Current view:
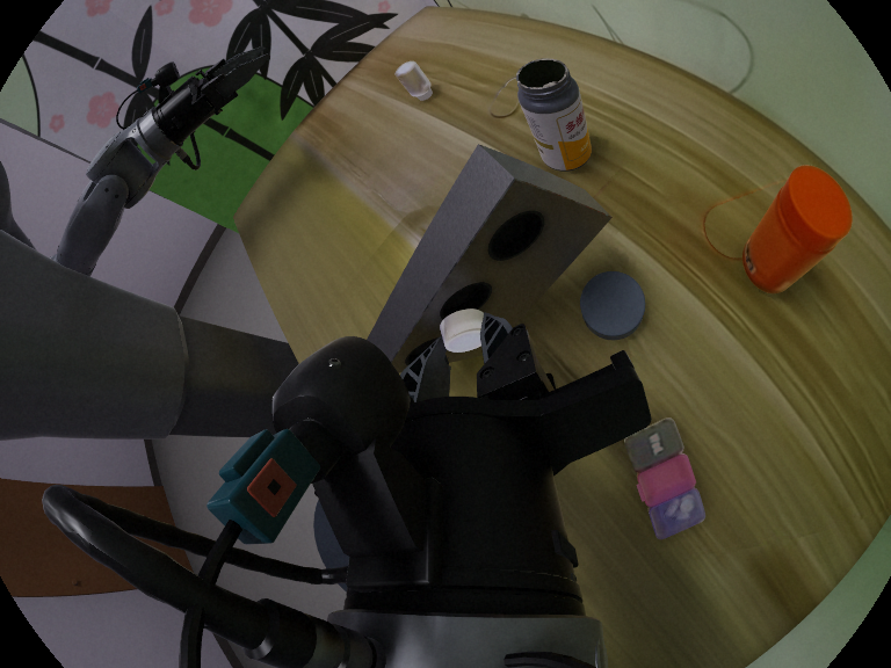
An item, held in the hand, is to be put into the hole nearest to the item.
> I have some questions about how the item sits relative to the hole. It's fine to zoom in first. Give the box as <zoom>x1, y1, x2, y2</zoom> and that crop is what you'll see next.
<zoom>390, 250, 520, 380</zoom>
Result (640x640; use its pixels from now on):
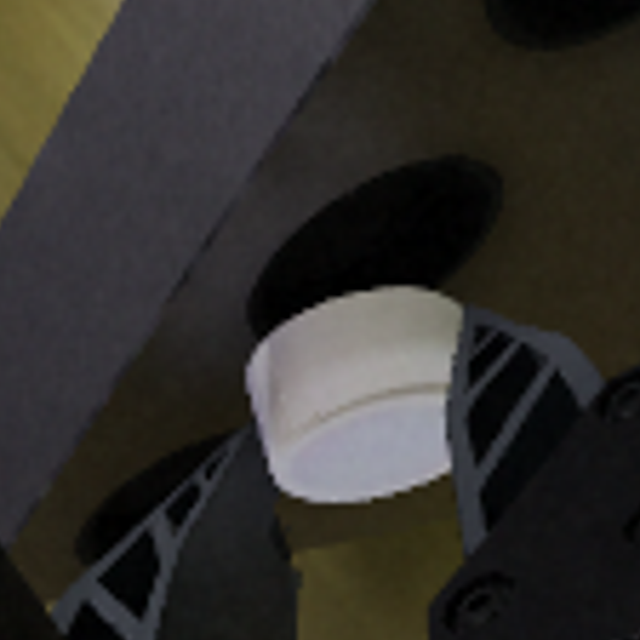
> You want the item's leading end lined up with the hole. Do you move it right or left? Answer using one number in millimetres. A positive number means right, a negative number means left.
8.1
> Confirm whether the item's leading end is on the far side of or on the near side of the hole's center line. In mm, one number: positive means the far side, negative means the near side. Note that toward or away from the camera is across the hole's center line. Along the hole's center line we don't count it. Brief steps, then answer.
Leading end at (355, 348), hole at (378, 256)
Gap along the axis ≈ 5.1 mm
Pushed straight in, it lands at (335, 315)
Its miss has a component of 28.1 px to the far side
Scale that way ≈ 3.68 px/mm
Offset = 28.1 / 3.68 = 7.6 mm
So: 7.6
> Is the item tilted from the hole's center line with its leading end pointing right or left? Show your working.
Leading end at (355, 348)
10 mm back along its center line: (377, 419)
If it were straight, that would be at (395, 414)
The difference has a component of 17.8 px left
At about 8.45 px/mm, that's 17.8 / 8.45 = 2.1 mm
Its tail end leans asin(2.1 / 10) = 12° that way, so its leading end points right
So: right
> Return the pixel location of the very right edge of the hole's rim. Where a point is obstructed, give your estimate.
(489, 188)
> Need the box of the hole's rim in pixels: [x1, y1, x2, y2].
[261, 167, 490, 338]
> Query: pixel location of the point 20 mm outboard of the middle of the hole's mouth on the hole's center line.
(462, 390)
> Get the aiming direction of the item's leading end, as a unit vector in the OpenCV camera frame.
[-0.24, -0.86, 0.46]
